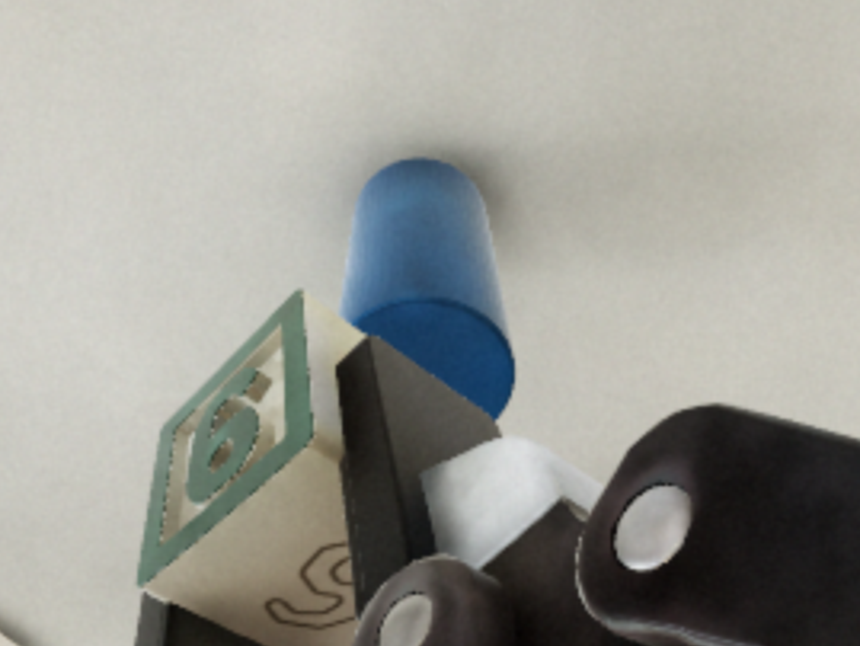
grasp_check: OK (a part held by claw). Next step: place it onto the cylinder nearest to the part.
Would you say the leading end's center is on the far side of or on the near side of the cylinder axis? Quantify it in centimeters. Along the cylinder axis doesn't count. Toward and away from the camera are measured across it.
near side, 0.32 cm
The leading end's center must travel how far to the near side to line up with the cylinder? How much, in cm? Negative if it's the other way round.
-0.32
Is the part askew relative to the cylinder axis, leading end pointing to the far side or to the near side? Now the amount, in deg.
0 degrees
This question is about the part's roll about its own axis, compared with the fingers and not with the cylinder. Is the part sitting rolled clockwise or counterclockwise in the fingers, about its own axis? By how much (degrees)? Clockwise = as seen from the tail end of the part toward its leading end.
clockwise, 1 degree
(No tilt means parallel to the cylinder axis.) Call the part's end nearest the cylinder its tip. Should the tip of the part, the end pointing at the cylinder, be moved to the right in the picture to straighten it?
Yes
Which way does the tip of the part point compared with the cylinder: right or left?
Left
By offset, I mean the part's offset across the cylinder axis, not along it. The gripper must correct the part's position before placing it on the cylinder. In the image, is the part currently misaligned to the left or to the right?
To the left
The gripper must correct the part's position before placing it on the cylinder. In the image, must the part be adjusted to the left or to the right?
To the right
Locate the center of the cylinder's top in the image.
(422,381)
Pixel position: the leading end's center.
(313,418)
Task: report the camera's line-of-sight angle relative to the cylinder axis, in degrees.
35 degrees
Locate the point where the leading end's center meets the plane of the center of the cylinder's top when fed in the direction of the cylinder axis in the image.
(322,359)
